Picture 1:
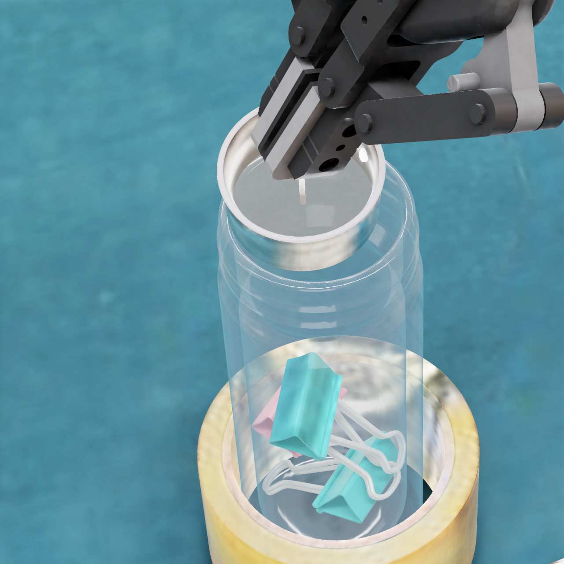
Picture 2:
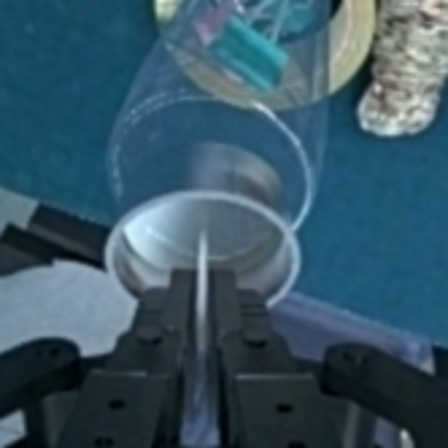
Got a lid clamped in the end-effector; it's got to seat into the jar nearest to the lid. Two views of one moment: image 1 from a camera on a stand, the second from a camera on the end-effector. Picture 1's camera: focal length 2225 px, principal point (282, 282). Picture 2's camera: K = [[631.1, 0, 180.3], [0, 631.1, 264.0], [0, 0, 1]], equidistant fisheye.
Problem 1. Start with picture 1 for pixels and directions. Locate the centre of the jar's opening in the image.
(316, 211)
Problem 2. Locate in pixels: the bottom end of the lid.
(303, 203)
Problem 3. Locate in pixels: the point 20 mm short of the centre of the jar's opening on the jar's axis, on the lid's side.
(314, 169)
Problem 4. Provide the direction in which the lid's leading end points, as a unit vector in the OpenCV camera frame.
[0.04, 0.46, 0.89]
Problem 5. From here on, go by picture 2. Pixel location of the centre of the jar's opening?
(208, 183)
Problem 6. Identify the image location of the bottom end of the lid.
(203, 208)
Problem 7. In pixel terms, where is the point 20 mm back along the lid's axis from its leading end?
(202, 260)
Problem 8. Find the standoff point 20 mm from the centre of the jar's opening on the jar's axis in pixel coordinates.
(195, 228)
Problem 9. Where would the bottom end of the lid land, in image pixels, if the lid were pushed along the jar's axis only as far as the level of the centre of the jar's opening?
(207, 195)
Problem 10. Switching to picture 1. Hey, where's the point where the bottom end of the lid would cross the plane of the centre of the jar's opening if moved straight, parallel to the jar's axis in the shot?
(303, 216)
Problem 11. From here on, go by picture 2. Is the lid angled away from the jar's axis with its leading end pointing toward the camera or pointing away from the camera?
Toward
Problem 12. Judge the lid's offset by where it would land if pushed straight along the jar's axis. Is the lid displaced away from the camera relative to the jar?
Yes
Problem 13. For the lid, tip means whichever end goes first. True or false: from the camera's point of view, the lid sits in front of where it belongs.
False
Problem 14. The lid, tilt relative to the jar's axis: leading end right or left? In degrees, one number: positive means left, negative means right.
10
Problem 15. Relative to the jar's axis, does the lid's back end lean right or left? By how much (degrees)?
10 deg right
